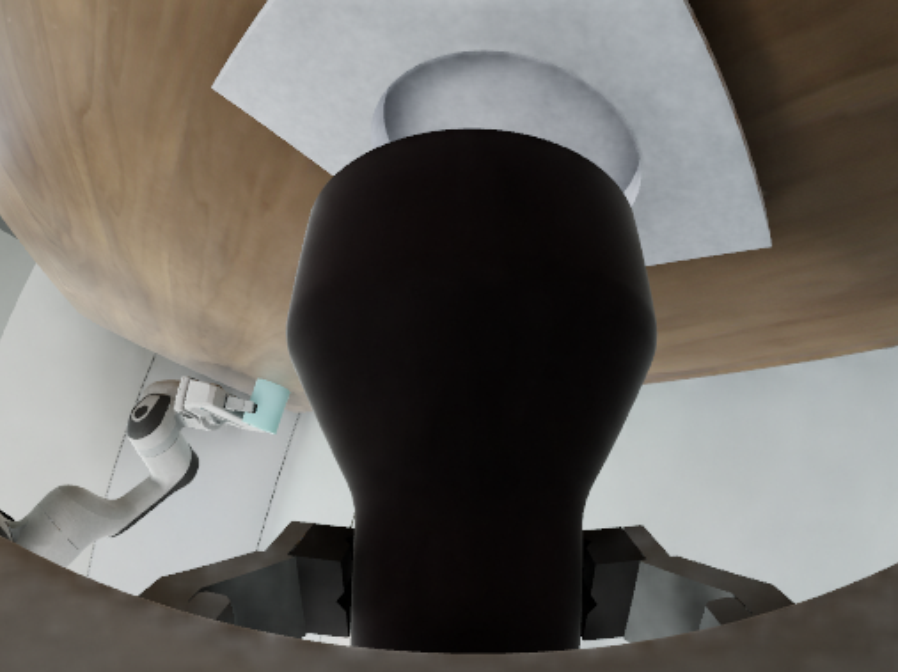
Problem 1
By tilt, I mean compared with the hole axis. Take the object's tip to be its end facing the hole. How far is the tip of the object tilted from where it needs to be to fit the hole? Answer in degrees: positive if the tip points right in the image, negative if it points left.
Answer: -13°
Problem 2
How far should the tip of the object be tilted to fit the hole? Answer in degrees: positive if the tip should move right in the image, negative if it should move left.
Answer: +13°
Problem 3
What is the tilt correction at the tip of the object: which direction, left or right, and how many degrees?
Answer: Right, 13°
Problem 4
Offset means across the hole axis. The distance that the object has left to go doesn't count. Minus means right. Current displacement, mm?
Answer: 1.4 mm
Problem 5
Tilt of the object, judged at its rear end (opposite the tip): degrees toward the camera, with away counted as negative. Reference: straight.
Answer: 3°
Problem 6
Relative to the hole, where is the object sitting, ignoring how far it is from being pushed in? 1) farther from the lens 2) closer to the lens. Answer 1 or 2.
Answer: 2
